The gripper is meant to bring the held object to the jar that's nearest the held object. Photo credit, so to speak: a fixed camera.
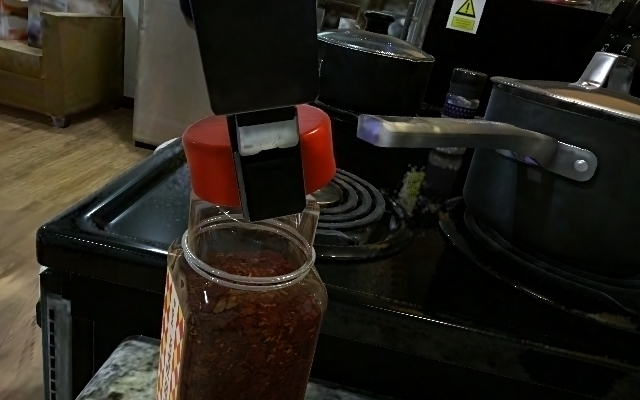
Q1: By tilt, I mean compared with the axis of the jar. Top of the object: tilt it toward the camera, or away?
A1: Away
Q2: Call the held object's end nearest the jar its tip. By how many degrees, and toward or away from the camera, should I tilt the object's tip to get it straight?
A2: 3 degrees, toward the camera.
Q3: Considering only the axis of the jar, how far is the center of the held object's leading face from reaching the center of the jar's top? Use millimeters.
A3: 8.2 mm
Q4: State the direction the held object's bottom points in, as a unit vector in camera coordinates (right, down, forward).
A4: [0.09, 0.89, 0.44]
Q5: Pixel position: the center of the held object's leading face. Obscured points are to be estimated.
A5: (264, 176)
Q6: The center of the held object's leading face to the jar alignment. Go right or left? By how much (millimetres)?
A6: Left, 1.7 mm
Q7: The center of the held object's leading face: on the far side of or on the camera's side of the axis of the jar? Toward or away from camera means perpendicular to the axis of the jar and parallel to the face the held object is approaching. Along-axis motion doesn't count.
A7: Far side
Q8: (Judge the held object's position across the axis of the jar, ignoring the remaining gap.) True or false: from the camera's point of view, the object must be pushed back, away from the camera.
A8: False
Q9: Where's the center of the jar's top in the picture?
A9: (256, 198)
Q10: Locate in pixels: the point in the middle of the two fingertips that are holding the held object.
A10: (266, 186)
